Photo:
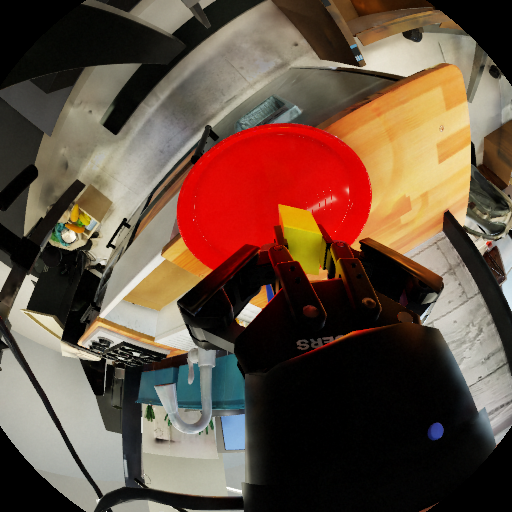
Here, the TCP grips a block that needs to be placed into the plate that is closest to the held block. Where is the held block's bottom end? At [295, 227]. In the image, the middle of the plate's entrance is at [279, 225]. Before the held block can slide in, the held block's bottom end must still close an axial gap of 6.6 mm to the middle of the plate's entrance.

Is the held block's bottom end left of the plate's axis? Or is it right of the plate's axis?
Right
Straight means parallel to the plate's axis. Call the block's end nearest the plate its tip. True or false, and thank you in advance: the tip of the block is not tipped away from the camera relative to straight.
False
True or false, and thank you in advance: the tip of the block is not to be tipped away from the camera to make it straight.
True
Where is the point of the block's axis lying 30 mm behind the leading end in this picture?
[301, 246]
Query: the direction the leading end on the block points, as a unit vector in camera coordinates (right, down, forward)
[0.00, -0.59, 0.80]
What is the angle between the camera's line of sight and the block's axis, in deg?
30 degrees
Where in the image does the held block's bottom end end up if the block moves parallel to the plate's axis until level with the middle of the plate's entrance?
[293, 222]
